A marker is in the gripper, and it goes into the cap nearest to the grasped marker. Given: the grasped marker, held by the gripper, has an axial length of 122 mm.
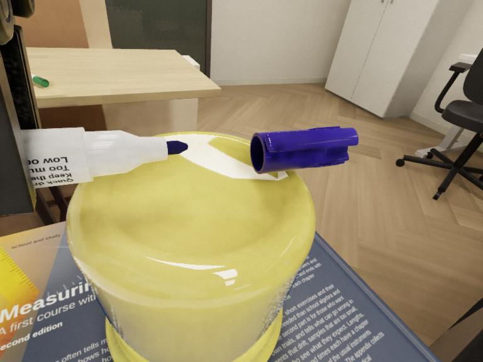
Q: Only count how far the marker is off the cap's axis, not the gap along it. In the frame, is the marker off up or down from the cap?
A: up
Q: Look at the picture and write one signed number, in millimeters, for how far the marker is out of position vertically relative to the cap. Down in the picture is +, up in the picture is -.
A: -4.6 mm
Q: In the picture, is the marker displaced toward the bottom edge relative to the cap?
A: No
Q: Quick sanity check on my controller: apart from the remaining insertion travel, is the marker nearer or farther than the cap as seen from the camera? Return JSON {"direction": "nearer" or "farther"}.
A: {"direction": "nearer"}
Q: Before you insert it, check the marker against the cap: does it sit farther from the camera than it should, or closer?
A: Closer
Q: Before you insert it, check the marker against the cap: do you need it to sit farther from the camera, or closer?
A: Farther
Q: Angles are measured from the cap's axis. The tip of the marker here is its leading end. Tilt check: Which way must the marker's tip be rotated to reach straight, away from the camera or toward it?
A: The tip must be rotated 10° toward the camera.
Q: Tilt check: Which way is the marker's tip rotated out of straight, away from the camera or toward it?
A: The tip is rotated 10° away from the camera.
